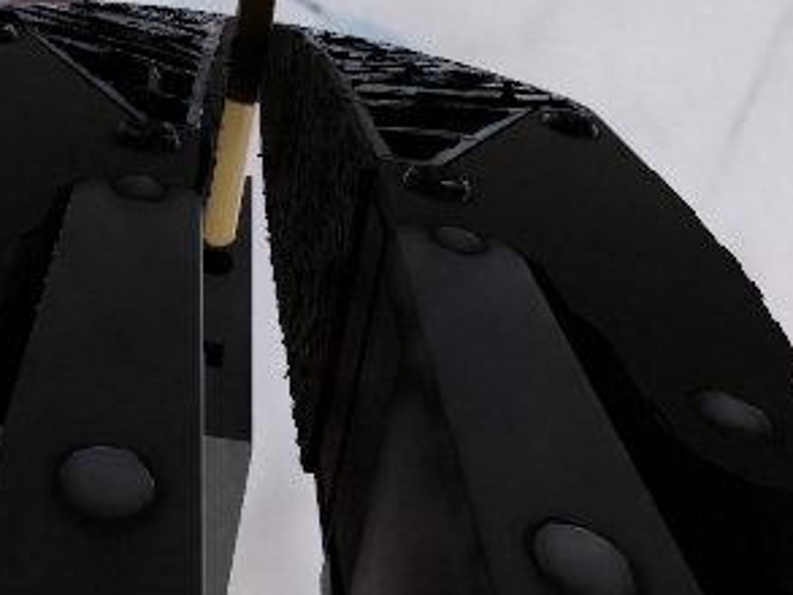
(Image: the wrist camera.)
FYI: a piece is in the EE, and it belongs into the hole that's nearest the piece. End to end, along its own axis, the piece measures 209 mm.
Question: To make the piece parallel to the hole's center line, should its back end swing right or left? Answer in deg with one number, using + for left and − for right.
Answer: 1

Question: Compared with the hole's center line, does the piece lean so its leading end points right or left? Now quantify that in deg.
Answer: 1 degree left

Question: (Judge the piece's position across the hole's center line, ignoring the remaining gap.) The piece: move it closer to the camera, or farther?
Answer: Closer

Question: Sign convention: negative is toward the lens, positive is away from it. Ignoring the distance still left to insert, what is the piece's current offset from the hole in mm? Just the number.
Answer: 3.3

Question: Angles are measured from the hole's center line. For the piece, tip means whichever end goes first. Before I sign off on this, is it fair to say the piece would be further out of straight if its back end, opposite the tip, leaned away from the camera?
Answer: Yes

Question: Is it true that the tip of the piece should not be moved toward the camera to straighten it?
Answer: Yes
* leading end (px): [216, 239]
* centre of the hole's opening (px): [212, 261]
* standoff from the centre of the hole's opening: 1.6 mm
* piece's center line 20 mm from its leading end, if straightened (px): [233, 122]
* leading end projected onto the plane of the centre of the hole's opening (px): [214, 248]
